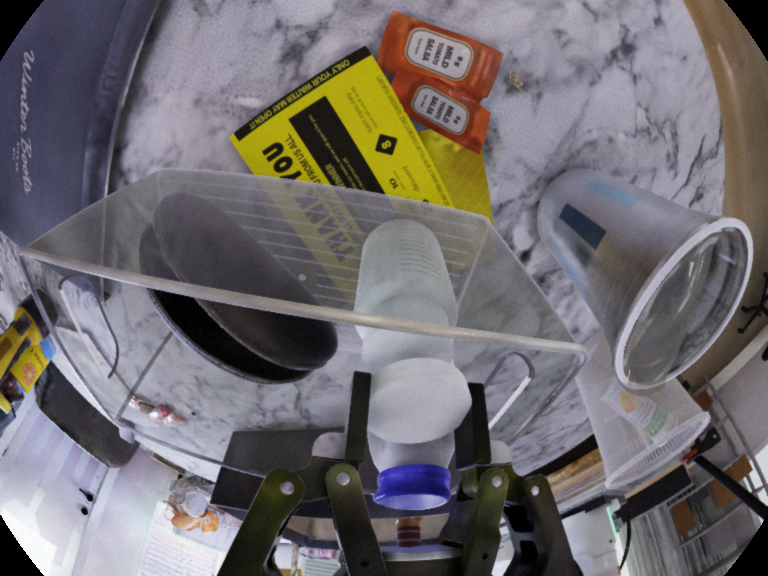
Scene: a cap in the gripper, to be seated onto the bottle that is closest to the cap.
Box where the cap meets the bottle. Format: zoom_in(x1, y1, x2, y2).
zoom_in(330, 280, 490, 440)
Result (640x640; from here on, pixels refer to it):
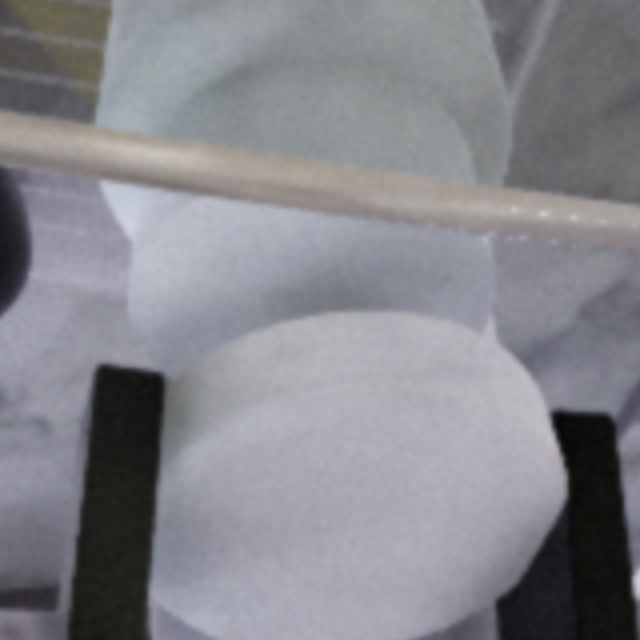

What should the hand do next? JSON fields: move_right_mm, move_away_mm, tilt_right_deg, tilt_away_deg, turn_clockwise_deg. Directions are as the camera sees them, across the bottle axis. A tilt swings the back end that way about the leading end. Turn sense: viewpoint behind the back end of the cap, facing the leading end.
{"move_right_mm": -1.8, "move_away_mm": -13.5, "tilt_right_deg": -3, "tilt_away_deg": 5, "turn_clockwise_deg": 0}
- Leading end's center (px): (340, 463)
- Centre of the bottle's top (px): (312, 307)
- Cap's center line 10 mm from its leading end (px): (351, 533)
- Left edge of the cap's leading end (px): (130, 485)
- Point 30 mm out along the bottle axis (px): (327, 537)
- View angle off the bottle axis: 47°
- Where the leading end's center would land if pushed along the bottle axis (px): (334, 383)
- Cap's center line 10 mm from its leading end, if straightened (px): (346, 538)
